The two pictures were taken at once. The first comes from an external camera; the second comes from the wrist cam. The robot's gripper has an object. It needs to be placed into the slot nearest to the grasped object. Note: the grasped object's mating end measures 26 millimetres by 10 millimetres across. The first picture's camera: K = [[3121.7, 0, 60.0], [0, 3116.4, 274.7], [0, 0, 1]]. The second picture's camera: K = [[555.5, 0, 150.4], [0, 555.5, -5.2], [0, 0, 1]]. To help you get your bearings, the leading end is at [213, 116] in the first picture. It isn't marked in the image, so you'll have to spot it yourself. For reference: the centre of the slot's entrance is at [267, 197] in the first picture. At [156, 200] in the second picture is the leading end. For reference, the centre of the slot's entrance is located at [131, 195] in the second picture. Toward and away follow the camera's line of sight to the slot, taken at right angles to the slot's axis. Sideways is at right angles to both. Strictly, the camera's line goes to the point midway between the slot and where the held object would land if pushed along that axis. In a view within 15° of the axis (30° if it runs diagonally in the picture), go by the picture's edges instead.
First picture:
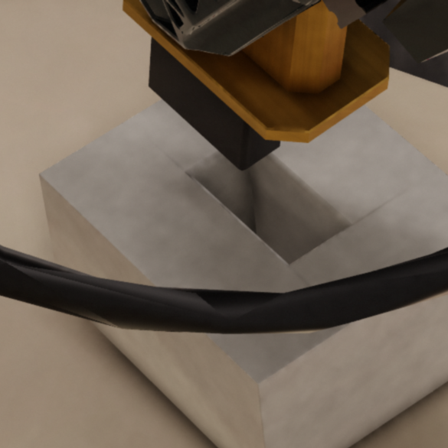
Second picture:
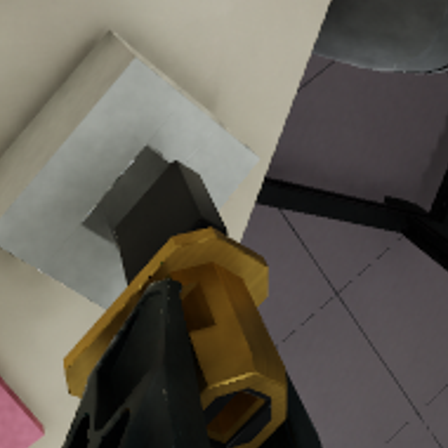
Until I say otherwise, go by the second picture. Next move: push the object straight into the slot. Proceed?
Not yet. Swing the object's rear end 7.0° right and 6.0° closer to the camera, pivoting on its leading end. Twist it 3.9° clockwise, as seen from its rear end. Move the object 5.4 mm left and 7.1 mm farther from the camera. Then guide it straight in.
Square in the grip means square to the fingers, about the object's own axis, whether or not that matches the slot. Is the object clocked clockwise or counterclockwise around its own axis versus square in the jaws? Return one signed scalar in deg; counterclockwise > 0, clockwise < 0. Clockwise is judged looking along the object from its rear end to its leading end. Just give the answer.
+1.4
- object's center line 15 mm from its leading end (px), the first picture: [218, 63]
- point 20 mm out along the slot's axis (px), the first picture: [259, 122]
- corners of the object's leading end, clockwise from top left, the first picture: [144, 86], [186, 58], [283, 147], [241, 175]
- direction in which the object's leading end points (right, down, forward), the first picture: [-0.01, 0.58, 0.82]
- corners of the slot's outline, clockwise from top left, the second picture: [147, 144], [179, 168], [116, 246], [81, 223]
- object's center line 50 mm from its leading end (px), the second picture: [219, 381]
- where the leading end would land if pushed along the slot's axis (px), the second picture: [137, 167]
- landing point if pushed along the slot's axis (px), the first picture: [221, 186]
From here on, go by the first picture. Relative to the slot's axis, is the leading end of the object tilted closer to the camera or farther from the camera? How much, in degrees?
farther, 5.8°
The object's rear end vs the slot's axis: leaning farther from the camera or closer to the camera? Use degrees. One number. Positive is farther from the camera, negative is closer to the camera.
-5.8
